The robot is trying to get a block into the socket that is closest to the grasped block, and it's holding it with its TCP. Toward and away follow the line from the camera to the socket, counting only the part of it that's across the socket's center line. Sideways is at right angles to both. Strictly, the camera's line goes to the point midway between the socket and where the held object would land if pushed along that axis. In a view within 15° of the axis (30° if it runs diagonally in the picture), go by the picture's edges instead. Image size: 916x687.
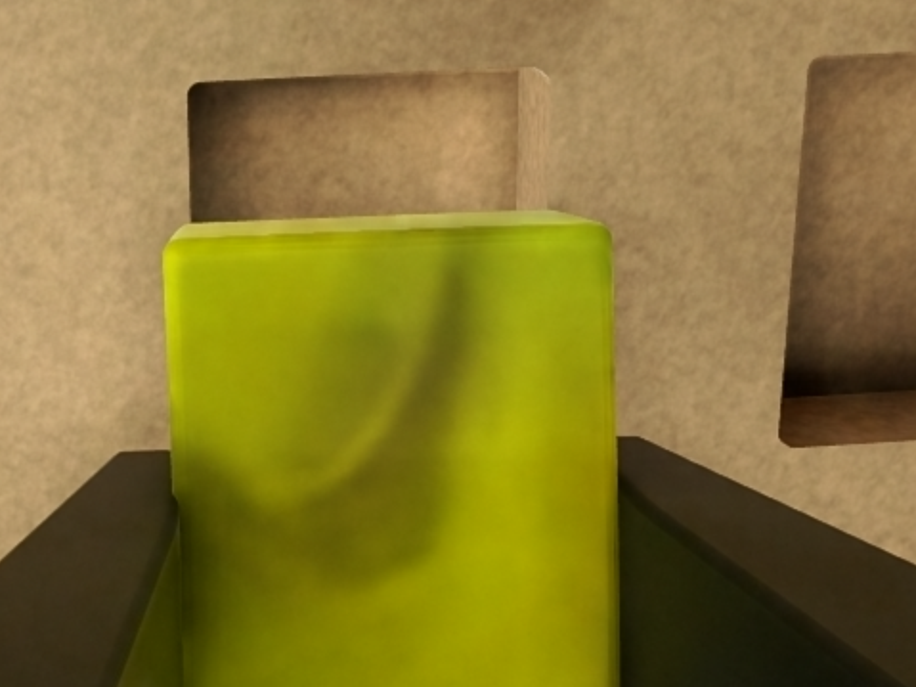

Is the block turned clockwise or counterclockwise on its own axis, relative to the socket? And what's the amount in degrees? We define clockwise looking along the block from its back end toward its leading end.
0°

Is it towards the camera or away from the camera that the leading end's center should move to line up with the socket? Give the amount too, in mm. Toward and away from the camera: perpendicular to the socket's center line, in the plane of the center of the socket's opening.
4 mm towards

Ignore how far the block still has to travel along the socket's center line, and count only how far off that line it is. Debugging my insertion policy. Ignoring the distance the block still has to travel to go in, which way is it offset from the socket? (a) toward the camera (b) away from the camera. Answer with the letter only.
b

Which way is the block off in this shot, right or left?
It's off to the left.

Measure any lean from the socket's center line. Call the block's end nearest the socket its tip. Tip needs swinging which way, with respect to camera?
Toward the camera.

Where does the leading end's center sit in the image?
(371, 439)

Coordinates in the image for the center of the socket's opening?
(368, 277)

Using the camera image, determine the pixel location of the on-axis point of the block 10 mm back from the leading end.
(389, 474)

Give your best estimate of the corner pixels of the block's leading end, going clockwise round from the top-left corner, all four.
(170, 221), (561, 207), (566, 651), (186, 665)

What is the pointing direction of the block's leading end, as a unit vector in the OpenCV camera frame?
[0.00, -0.10, 1.00]

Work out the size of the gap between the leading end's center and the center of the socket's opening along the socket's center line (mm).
19

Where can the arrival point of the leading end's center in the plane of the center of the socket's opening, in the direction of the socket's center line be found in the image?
(337, 344)
